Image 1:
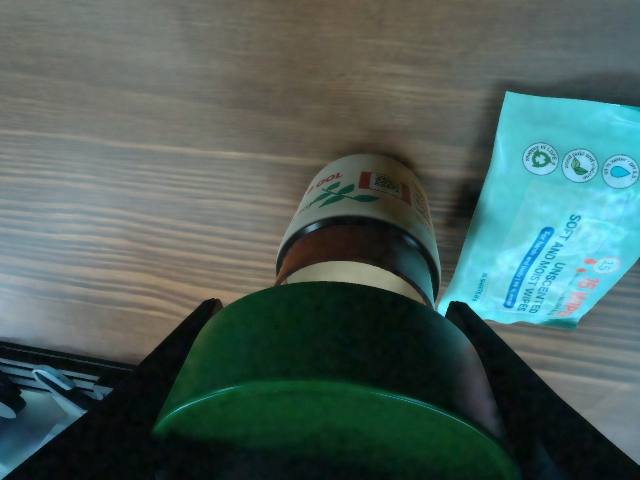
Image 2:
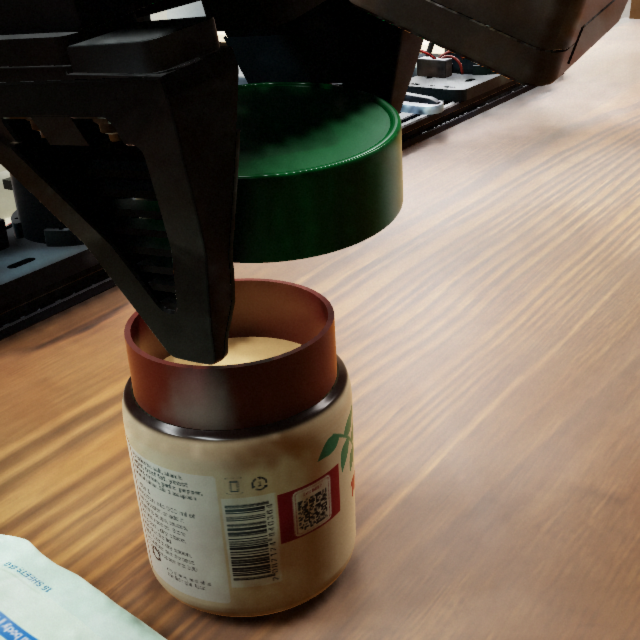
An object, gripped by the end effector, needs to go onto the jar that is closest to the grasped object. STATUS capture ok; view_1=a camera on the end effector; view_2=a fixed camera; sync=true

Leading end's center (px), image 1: (332, 394)
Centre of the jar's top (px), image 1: (348, 322)
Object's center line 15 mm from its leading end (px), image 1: (327, 464)
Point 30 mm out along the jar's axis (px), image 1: (336, 404)
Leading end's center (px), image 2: (271, 200)
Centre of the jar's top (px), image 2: (229, 318)
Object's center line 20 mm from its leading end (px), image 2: (264, 125)
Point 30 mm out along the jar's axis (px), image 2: (220, 217)
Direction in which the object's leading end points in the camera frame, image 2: [0.05, 0.85, 0.53]
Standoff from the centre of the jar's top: 37.1 mm
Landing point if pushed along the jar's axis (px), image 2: (280, 331)
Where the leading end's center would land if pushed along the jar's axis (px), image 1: (349, 286)

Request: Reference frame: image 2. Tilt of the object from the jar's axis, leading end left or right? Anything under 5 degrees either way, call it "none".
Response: none

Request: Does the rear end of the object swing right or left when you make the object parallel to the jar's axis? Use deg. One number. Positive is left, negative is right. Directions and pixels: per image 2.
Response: -1

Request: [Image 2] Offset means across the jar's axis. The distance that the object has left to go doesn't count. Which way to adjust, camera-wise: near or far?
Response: Far.

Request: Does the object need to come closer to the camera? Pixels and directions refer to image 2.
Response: No.

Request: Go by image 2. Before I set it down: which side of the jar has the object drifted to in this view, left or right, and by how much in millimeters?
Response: Right, 13.6 millimeters

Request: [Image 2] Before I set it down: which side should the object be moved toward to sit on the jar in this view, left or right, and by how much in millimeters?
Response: Left, 13.6 millimeters

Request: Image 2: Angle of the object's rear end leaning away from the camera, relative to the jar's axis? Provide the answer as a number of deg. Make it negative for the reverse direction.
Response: -7

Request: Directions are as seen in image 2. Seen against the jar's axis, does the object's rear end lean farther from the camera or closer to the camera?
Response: Closer
